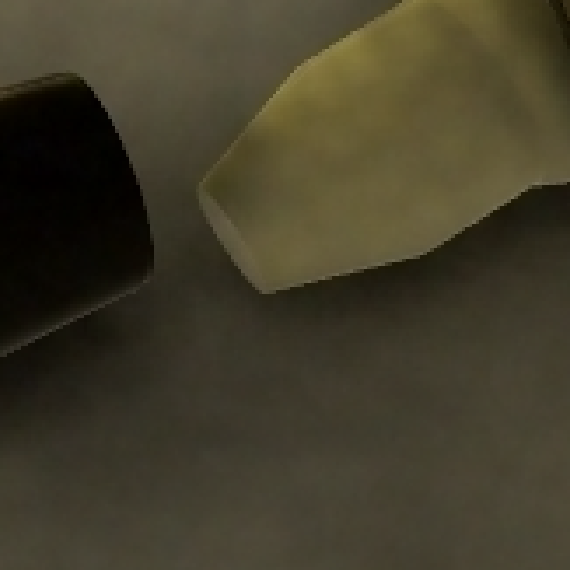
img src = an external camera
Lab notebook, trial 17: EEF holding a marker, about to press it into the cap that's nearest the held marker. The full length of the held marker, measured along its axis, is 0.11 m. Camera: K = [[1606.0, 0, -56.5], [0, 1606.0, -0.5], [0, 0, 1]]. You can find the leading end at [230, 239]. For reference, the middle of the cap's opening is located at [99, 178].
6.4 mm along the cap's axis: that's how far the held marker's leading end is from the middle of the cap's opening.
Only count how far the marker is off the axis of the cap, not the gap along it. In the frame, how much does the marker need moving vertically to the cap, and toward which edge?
6.6 mm, toward the top edge
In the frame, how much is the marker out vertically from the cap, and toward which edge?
6.6 mm, toward the bottom edge
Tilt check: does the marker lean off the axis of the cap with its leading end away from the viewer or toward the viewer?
away
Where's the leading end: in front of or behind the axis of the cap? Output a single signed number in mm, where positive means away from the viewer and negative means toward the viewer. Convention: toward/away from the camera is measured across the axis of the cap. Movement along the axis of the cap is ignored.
-1.3
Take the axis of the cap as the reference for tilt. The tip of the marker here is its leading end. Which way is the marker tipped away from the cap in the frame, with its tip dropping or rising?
dropping
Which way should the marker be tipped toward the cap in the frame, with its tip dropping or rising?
rising
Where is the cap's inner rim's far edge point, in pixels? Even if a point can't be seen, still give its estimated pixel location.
[76, 190]
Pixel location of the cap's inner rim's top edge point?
[59, 75]
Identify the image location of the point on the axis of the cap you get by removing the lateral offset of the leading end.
[187, 146]
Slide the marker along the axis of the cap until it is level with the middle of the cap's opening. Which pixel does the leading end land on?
[141, 274]
